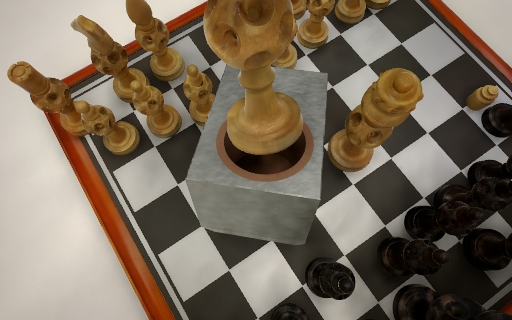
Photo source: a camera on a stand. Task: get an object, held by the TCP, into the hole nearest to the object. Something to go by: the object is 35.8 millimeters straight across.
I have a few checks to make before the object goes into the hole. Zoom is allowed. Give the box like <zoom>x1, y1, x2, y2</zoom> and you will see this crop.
<zoom>150, 0, 430, 280</zoom>
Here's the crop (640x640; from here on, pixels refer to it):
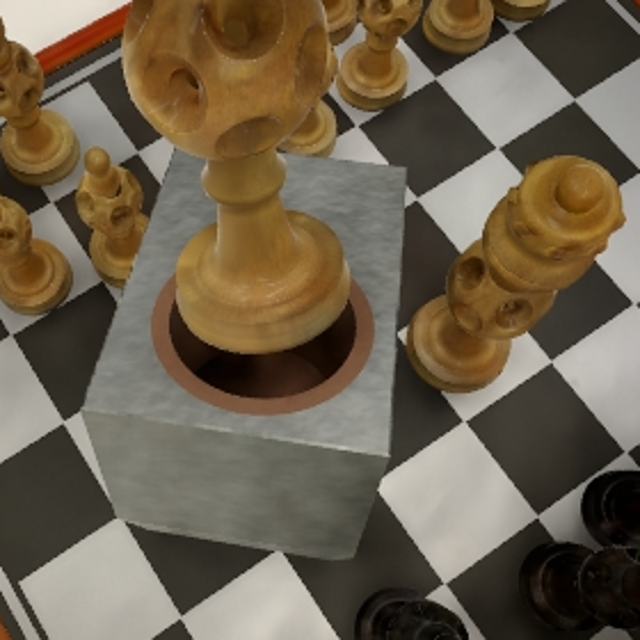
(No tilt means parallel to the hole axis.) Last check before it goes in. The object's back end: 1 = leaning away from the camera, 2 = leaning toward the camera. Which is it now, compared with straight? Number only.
1
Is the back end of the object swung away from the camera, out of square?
Yes
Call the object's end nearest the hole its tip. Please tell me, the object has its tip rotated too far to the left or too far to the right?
Too far to the right.
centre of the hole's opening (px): (262, 320)
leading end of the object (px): (263, 292)
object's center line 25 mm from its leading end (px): (247, 194)
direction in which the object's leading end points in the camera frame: [0.14, 0.64, 0.76]
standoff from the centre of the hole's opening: 9 mm
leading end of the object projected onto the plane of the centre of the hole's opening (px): (262, 321)
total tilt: 9 degrees
